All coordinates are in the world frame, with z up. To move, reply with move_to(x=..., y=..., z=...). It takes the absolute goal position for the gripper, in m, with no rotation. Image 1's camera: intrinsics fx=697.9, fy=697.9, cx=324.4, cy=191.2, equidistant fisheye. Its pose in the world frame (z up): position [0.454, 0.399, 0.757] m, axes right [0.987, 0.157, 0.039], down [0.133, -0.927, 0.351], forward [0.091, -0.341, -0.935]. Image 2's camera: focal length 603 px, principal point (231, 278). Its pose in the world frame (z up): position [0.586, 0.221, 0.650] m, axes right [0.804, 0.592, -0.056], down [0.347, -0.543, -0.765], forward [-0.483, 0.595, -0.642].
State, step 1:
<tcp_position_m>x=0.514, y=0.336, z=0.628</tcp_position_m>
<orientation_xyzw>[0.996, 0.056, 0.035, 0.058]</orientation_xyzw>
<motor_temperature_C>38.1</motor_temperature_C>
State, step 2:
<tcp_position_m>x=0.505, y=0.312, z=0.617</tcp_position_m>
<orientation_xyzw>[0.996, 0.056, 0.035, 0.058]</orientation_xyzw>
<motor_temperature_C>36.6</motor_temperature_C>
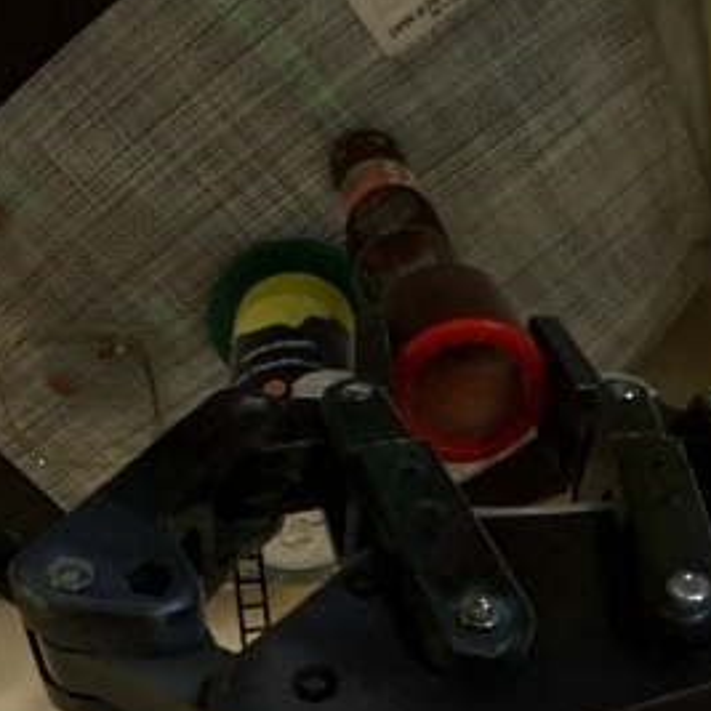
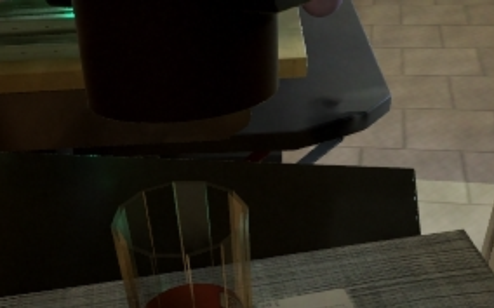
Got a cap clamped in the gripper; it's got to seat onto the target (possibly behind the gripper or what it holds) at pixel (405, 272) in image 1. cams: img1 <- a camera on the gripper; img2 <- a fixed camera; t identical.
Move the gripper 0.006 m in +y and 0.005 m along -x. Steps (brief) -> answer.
Now at x=0.505, y=0.312, z=0.617
Move by x=-0.005, y=0.006, z=0.000
x: 0.505 - 0.005 = 0.500
y: 0.312 + 0.006 = 0.318
z: 0.617 + 0.000 = 0.617
So: move_to(x=0.500, y=0.318, z=0.617)
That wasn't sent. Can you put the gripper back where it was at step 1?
move_to(x=0.514, y=0.336, z=0.628)
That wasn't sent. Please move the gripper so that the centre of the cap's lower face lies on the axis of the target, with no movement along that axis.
move_to(x=0.499, y=0.312, z=0.617)
